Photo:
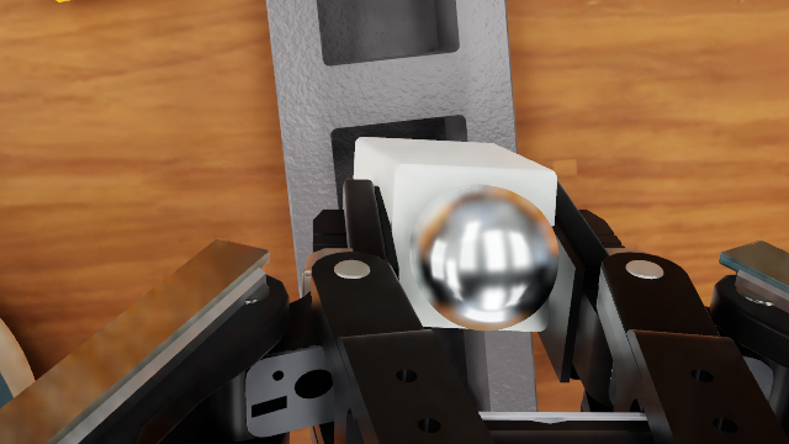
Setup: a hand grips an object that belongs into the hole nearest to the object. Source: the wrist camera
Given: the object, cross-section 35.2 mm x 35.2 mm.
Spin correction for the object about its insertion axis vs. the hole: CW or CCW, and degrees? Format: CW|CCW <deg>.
CCW 9
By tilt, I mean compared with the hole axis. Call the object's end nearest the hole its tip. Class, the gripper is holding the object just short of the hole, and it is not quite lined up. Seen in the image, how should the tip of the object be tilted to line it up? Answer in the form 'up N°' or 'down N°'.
up 5°
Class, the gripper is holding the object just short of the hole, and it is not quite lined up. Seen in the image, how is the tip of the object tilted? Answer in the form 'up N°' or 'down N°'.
down 5°
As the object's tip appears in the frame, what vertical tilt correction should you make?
Tip tilted up
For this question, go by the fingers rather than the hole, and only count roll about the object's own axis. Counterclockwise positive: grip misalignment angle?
-3°
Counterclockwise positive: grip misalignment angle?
-3°
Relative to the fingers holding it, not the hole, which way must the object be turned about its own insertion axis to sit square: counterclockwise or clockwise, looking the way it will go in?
Counterclockwise
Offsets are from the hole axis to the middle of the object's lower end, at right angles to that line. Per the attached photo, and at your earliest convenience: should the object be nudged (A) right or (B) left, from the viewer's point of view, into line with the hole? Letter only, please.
B
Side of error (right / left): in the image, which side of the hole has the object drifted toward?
Right
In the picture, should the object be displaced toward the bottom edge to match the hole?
No
